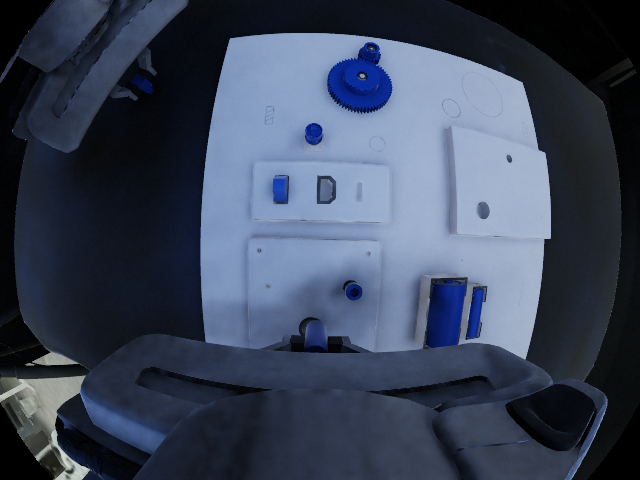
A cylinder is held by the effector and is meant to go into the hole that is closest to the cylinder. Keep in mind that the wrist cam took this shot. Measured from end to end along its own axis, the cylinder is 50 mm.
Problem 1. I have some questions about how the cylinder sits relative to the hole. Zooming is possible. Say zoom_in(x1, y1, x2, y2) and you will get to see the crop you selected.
zoom_in(260, 280, 360, 380)
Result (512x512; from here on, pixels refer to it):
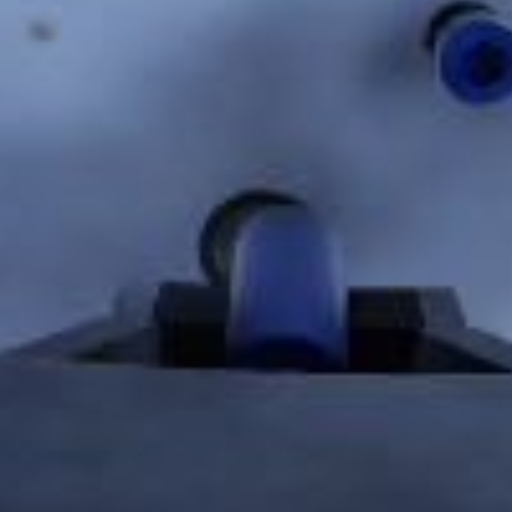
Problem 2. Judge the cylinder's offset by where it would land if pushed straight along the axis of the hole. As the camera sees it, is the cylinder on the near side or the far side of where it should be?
the near side
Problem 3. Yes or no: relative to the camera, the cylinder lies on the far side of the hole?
No
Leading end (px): (287, 250)
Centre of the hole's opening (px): (264, 252)
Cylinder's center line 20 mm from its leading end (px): (286, 298)
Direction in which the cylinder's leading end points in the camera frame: [-0.01, -0.01, 1.00]
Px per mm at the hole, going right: 6.0
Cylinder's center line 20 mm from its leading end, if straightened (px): (287, 300)
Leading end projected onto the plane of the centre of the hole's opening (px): (286, 231)
